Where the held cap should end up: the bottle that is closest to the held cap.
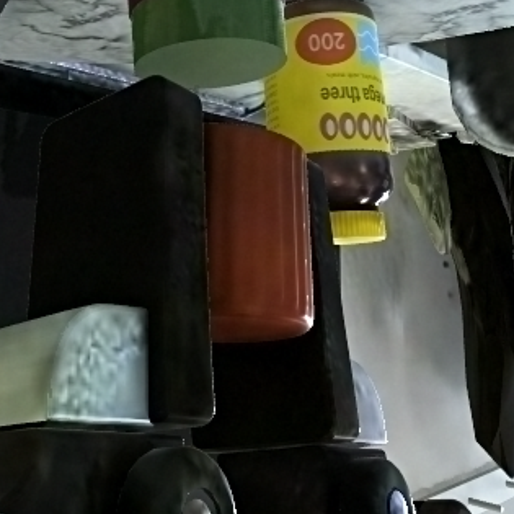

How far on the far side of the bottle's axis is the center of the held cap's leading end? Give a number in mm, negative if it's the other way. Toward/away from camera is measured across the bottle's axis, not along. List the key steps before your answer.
Leading end at (214, 158), bottle at (210, 66)
Gap along the axis ≈ 12.3 mm
Pushed straight on, it lands at (208, 70)
Its miss has a component of 3.6 px to the far side
Scale that way ≈ 2.4 px/mm
Offset = 3.6 / 2.4 = 1.5 mm
So: +1.5

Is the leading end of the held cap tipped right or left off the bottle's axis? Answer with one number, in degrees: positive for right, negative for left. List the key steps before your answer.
Leading end at (214, 158)
20 mm back along its center line: (212, 314)
If it were straight, that would be at (224, 316)
The difference has a component of 11.9 px left
At about 8.23 px/mm, that's 11.9 / 8.23 = 1.4 mm
Its rear end leans asin(1.4 / 20) = 4° that way, so its leading end points right
So: +4

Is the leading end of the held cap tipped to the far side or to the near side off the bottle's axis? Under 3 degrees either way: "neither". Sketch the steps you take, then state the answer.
If it were straight, the held cap would be seen about 78° from end-on
It's seen about 68° from end-on
Its rear end leans 78 - 68 = 10° to the near side, so its leading end points to the far side
So: far side
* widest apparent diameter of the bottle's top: 155 px
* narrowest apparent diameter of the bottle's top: 50 px
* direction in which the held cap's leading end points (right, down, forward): [0.04, -0.90, 0.43]
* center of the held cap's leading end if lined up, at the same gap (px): (216, 156)
